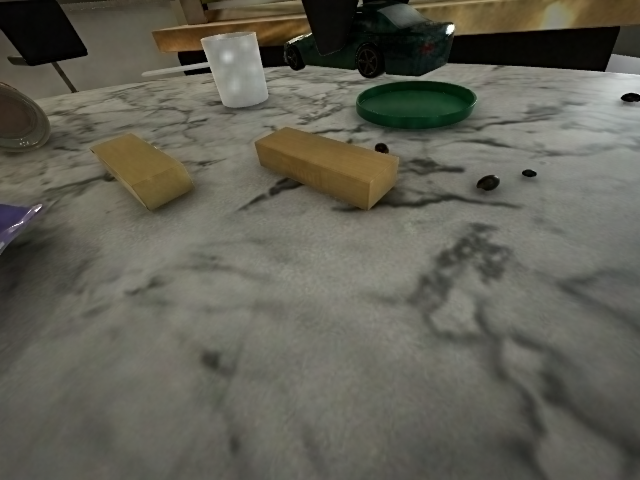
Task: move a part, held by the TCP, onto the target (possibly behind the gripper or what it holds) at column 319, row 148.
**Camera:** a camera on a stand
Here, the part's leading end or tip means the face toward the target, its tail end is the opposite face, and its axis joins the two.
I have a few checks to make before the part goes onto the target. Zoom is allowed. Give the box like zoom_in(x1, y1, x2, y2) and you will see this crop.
zoom_in(170, 0, 550, 380)
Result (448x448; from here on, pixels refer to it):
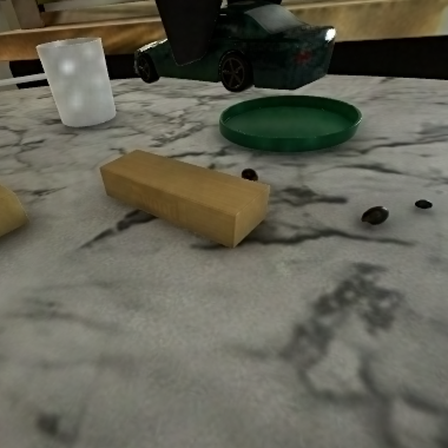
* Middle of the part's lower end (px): [207, 79]
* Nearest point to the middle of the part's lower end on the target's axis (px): [168, 88]
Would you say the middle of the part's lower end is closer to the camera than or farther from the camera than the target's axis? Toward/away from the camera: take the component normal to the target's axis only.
Farther
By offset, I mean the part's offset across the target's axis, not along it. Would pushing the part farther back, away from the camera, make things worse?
Yes
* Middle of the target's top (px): [175, 175]
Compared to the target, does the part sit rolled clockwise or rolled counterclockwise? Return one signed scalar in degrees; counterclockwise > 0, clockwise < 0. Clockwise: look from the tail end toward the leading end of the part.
-6
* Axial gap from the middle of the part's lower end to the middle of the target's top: 30.9 mm
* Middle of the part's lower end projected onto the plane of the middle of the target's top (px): [207, 164]
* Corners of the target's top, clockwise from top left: [97, 167], [136, 148], [272, 185], [235, 216]
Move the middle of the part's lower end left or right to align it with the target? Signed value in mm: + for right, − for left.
-13.8
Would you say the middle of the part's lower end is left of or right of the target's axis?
Right
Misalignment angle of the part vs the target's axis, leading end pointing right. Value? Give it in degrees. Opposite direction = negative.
1
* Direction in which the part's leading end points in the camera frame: [0.10, 0.69, 0.72]
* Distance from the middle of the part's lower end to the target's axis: 16.3 mm
